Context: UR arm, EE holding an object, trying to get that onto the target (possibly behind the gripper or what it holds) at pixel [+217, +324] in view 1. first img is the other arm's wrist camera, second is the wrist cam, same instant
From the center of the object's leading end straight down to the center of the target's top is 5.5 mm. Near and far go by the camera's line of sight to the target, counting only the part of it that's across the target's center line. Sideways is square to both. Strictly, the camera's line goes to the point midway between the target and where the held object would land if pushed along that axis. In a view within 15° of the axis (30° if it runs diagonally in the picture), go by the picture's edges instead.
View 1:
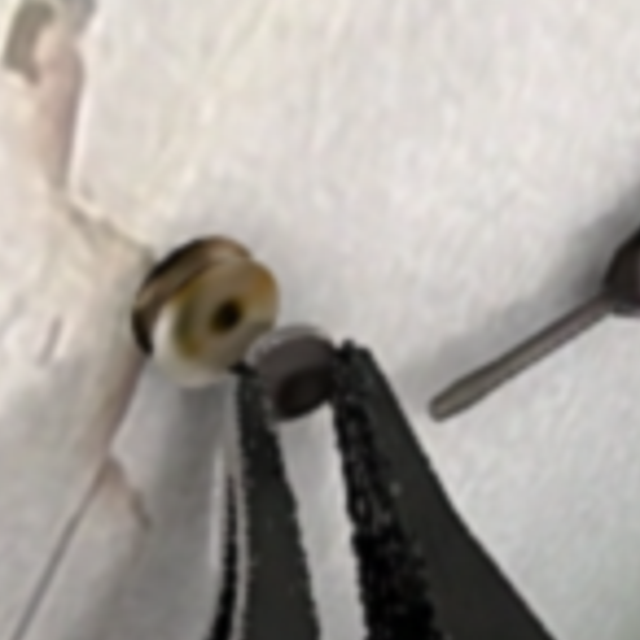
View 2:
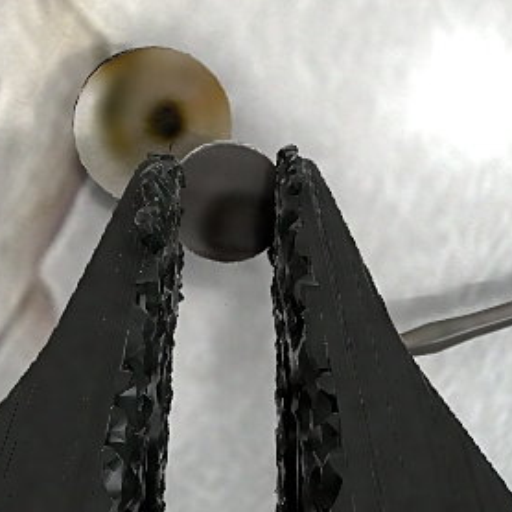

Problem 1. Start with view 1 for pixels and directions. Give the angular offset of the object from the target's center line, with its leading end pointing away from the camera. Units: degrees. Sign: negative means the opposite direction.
7.8

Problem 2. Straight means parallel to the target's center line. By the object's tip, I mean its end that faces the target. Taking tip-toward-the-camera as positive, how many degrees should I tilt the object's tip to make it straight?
7.8 degrees

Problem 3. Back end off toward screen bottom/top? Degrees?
Toward screen bottom, 11.3°

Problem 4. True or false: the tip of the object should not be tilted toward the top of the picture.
True

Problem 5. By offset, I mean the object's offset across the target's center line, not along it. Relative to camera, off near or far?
Far

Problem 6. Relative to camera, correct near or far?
Near

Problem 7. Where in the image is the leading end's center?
[287, 365]

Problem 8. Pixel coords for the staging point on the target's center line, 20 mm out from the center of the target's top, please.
[277, 386]

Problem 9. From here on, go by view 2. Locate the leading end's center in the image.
[227, 198]

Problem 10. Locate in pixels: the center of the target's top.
[154, 127]

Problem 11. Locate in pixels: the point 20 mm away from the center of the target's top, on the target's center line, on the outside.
[177, 145]

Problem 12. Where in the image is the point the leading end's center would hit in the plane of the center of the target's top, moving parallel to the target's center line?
[218, 191]

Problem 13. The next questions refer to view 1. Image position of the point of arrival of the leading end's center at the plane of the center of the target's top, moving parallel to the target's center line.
[271, 349]

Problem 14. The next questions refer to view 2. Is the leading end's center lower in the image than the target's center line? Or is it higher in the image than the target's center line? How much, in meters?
lower, 0.010 m

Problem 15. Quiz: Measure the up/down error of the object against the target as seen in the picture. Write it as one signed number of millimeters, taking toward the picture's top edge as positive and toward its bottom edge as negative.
-10 mm

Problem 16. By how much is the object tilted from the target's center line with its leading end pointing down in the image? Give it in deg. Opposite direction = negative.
1.1
